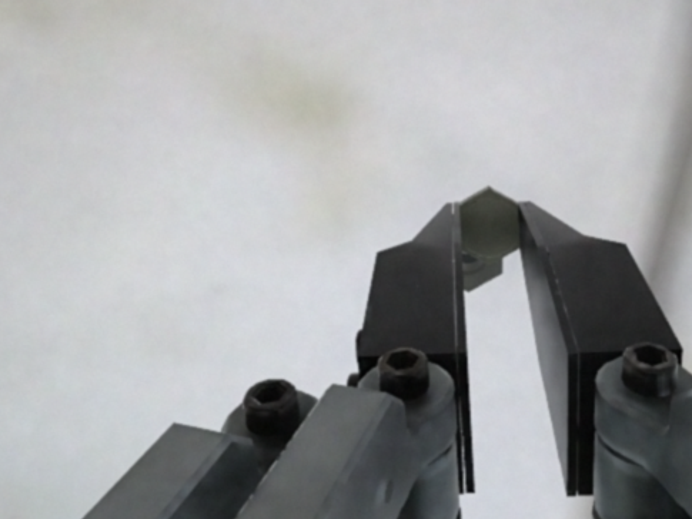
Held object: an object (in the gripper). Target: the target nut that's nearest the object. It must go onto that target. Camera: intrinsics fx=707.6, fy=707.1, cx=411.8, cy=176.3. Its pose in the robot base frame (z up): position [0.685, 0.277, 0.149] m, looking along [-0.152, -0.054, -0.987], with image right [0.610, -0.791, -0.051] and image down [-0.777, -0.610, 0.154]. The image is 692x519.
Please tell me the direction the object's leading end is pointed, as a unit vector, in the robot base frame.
[-0.01, 0.00, -1.00]
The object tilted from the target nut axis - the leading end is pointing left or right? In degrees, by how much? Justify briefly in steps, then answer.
Leading end at (488, 222)
10 mm back along its center line: (491, 234)
If it were straight, that would be at (491, 234)
The difference has a component of 0.1 px right
At about 5.53 px/mm, that's 0.1 / 5.53 = 0.0 mm
Its back end leans asin(0.0 / 10) = 0° that way
=> 0°
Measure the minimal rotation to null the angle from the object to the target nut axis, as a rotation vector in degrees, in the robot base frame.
[0, 0, 0]
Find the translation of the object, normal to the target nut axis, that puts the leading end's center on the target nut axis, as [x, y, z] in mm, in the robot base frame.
[-8.1, -1.7, 0.0]
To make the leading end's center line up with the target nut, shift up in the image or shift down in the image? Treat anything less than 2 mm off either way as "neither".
down
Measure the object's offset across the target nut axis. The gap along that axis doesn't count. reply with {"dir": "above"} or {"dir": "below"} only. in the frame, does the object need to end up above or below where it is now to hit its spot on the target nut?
{"dir": "below"}
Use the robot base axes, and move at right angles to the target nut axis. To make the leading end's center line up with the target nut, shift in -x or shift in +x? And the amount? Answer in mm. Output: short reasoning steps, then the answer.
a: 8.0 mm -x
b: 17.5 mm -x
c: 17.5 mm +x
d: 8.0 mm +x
Move right ≈ -3.6 mm, along [0.61, -0.79, 0.00]
Move down in the image ≈ 7.4 mm, along [-0.79, -0.61, 0.00]
x: -3.6 × 0.61 + 7.4 × -0.79 = -8.0 mm
=> a
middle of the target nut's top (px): (468, 255)
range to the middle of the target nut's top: 14.4 cm
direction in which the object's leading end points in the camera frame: [0.05, -0.15, 0.99]
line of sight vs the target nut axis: 15°
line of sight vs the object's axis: 13°
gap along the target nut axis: 3.0 mm
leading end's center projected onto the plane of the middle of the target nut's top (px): (487, 219)
